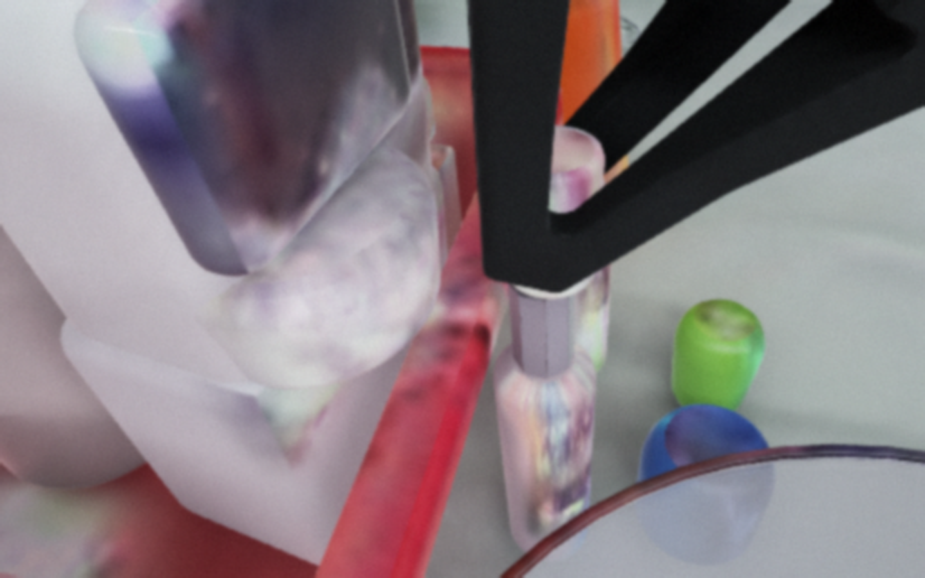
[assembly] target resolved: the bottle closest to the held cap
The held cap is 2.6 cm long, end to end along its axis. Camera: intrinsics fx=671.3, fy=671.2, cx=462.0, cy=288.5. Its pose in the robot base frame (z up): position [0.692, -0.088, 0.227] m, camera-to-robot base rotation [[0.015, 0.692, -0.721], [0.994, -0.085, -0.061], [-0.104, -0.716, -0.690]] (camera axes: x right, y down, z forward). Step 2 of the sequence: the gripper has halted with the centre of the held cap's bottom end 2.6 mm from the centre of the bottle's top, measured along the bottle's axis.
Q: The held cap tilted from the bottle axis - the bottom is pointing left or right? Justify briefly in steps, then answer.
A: Bottom at (549, 269)
20 mm back along its center line: (551, 180)
If it were straight, that would be at (547, 180)
The difference has a component of 3.5 px right
At about 6.1 px/mm, that's 3.5 / 6.1 = 0.6 mm
Its rear end leans asin(0.6 / 20) = 2° that way, so its bottom points left
Answer: left
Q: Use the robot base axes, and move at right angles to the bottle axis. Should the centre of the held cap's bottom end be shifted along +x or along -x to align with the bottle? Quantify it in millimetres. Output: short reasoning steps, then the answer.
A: Move right ≈ -1.6 mm, along [0.09, 1.00, 0.00]
Move farther from the camera ≈ 0.8 mm, along [-1.00, 0.09, 0.00]
x: -1.6 × 0.09 + 0.8 × -1.0 = -0.9 mm
Answer: -x, 0.9 mm
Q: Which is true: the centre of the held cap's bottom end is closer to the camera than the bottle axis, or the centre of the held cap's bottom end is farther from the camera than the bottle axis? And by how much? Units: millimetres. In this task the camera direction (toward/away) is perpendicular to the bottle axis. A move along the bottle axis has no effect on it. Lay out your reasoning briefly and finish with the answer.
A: Bottom at (549, 269), bottle at (541, 277)
Gap along the axis ≈ 2.6 mm
Pushed straight on, it lands at (549, 280)
Its miss has a component of 2.9 px closer to the camera
Scale that way ≈ 3.63 px/mm
Offset = 2.9 / 3.63 = 0.8 mm
Answer: closer, 0.8 mm
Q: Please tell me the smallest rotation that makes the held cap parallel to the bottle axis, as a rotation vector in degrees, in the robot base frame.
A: [2, 0, 0]
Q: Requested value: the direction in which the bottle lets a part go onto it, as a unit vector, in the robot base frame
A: [0.00, 0.00, -1.00]
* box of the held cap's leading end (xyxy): [504, 241, 595, 301]
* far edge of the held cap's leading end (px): (548, 241)
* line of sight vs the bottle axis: 47 deg
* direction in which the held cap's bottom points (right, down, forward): [0.07, 0.72, 0.69]
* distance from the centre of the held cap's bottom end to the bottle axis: 1.8 mm
